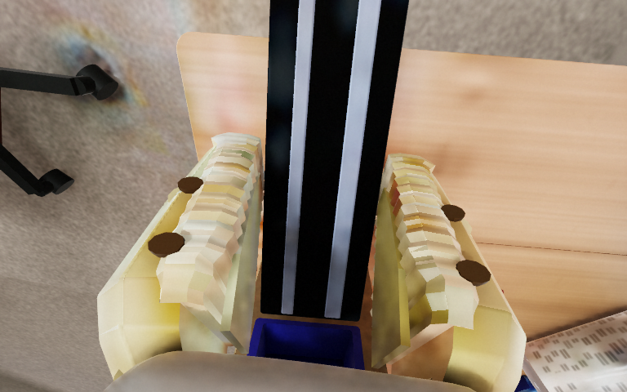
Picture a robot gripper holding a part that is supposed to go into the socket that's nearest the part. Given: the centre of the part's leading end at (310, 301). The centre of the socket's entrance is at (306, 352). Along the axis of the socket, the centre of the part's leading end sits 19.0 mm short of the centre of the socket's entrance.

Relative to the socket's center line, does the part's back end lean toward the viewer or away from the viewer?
away
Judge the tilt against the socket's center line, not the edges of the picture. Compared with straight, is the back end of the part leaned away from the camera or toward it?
Away from the camera
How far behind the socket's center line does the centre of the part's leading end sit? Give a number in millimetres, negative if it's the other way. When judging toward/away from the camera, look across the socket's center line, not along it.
20
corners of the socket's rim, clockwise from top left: (263, 322), (351, 330), (357, 389), (250, 380)
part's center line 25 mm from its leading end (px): (314, 264)
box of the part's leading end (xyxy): [259, 282, 359, 323]
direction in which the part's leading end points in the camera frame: [-0.08, 0.96, 0.25]
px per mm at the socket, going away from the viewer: 1.9
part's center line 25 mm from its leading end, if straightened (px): (313, 273)
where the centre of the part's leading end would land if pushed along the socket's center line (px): (308, 319)
